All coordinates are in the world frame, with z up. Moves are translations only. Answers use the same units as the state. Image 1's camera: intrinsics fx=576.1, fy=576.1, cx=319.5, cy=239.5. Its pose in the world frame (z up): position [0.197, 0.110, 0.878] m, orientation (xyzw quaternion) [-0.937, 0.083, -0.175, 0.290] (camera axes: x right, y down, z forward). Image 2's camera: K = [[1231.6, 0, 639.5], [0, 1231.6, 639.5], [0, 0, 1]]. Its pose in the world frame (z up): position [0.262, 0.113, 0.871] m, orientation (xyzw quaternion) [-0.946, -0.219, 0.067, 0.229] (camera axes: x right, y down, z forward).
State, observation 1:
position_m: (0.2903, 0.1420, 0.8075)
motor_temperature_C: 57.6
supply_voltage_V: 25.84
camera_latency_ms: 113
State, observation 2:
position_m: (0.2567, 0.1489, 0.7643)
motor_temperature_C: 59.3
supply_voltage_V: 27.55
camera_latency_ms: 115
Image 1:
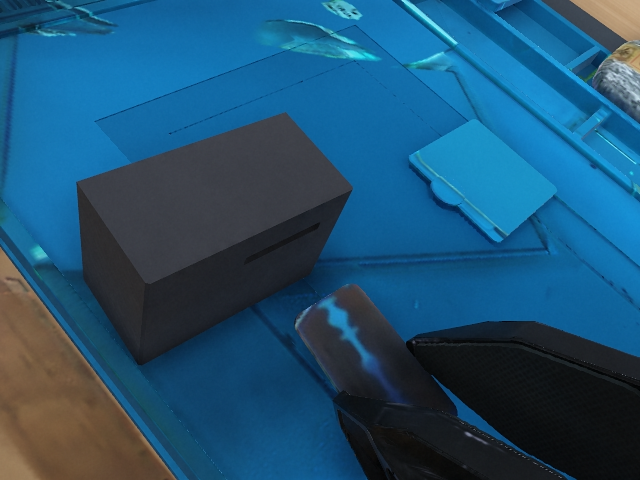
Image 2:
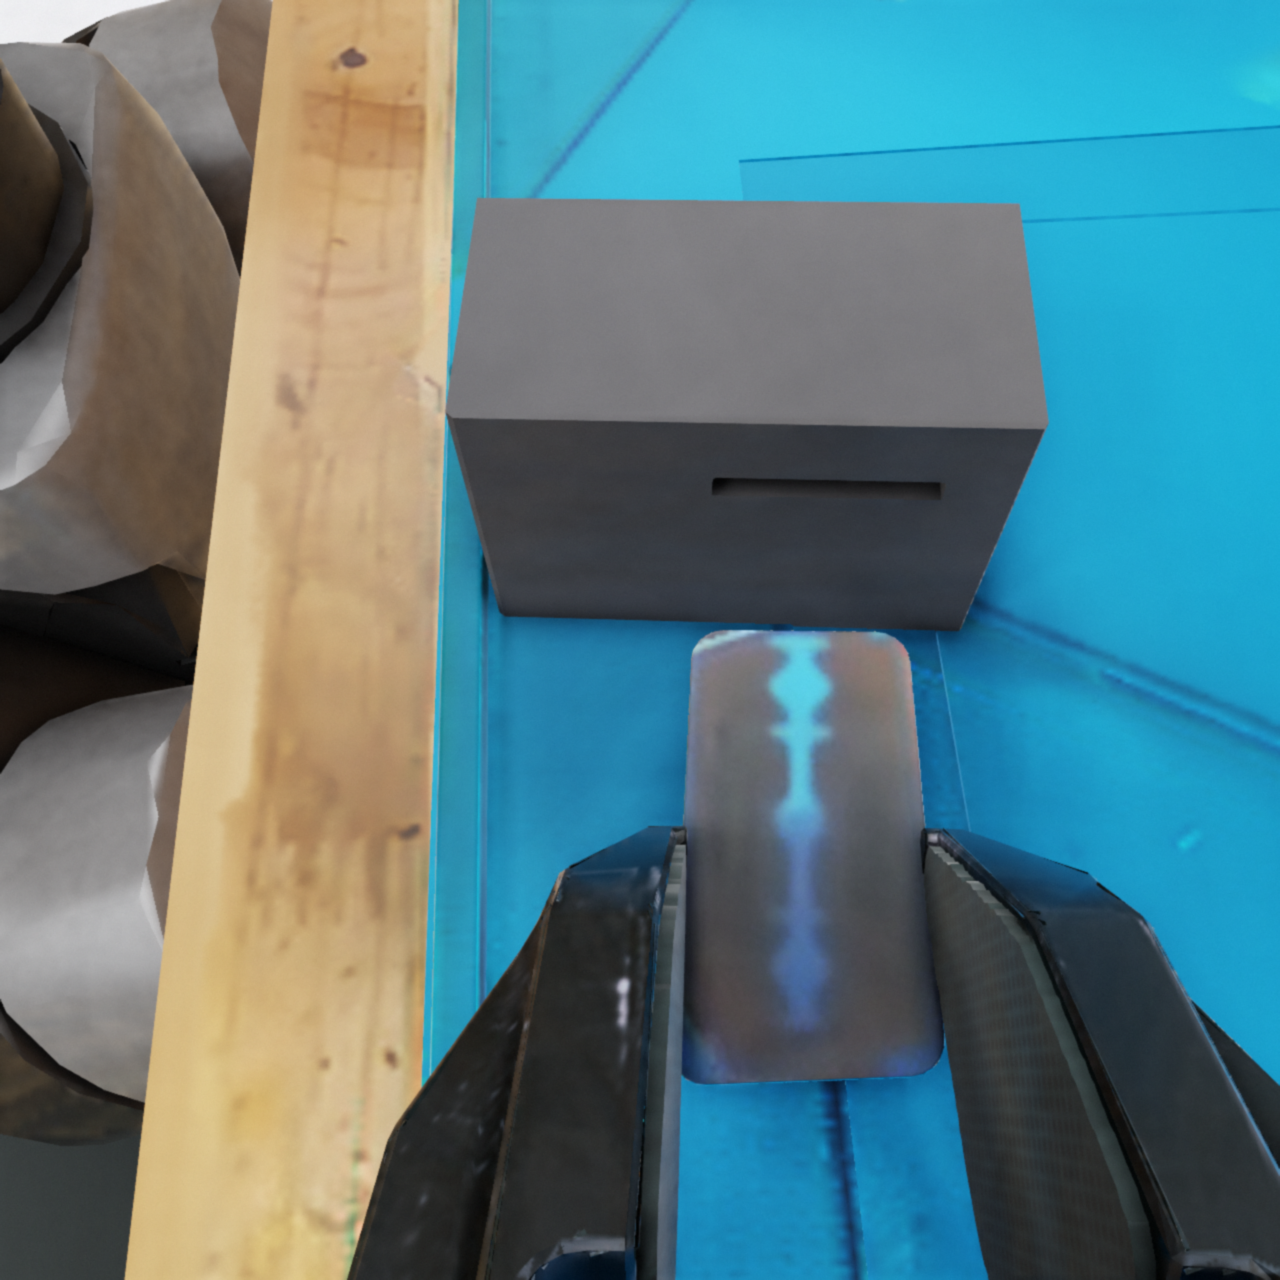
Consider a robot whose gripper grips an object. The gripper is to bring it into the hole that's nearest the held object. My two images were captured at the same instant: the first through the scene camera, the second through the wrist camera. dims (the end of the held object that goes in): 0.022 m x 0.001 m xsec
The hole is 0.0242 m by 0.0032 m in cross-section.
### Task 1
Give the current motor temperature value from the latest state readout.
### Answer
59.3 C
